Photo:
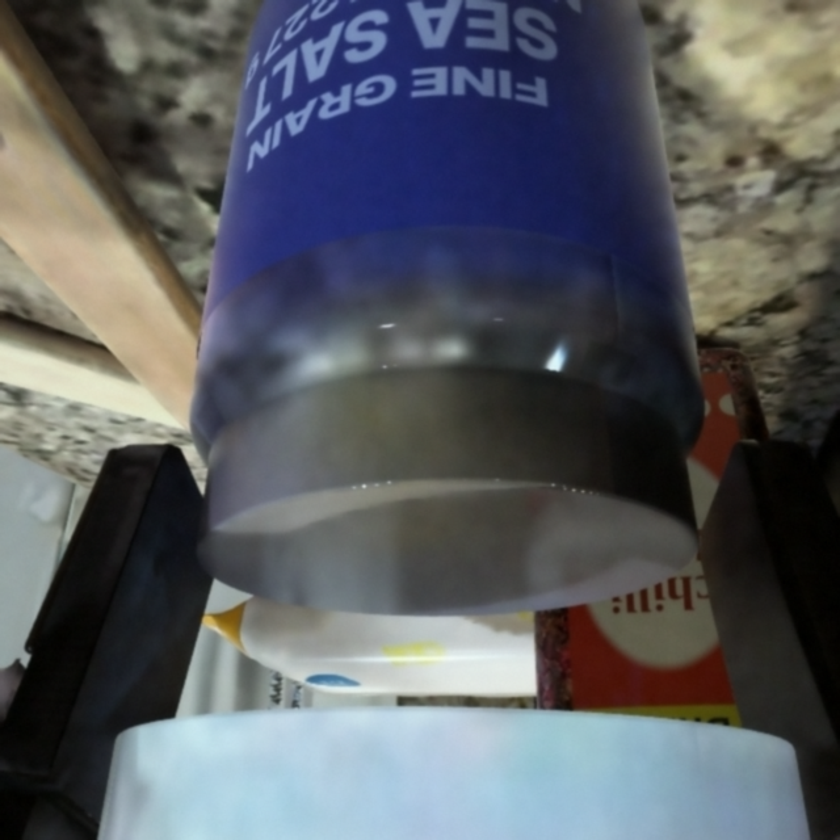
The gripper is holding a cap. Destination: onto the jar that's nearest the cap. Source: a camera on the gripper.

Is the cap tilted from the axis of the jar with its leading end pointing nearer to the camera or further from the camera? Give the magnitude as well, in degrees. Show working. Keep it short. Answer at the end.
If it were straight, the cap would be seen about 88° from end-on
It's seen about 85° from end-on
Its rear end leans 88 - 85 = 3° nearer to the camera, so its leading end points further from the camera
=> further, 3°
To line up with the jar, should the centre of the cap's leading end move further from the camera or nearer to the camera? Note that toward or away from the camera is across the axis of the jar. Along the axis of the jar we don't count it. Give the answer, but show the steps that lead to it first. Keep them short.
Leading end at (448, 749), jar at (445, 572)
Gap along the axis ≈ 19.6 mm
Pushed straight on, it lands at (445, 565)
Its miss has a component of 6.3 px nearer to the camera
Scale that way ≈ 2.15 px/mm
Offset = 6.3 / 2.15 = 2.9 mm
=> further
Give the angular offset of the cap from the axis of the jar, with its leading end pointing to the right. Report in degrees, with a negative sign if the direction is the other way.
1
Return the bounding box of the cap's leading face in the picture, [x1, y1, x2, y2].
[117, 703, 793, 771]
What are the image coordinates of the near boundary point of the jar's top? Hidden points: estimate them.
(444, 484)
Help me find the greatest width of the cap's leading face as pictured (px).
675 px
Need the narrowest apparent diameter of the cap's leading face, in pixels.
66 px
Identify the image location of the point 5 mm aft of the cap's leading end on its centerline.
(448, 803)
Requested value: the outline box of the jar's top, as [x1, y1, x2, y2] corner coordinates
[194, 486, 701, 619]
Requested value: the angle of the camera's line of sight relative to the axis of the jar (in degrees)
76°
